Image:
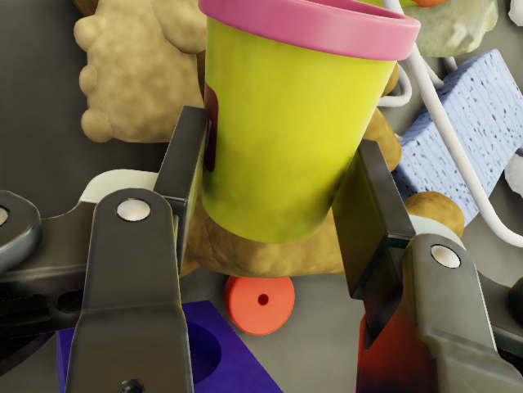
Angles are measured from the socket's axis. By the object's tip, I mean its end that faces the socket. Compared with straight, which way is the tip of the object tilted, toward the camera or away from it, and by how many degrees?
Away from the camera, 19°

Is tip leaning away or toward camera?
away

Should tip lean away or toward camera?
toward

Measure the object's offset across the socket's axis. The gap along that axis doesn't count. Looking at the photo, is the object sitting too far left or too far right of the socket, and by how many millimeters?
Too far right, 25.6 mm

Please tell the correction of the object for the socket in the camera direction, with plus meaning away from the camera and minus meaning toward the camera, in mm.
+5.7 mm

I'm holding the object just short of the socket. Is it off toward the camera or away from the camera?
It's off toward the camera.
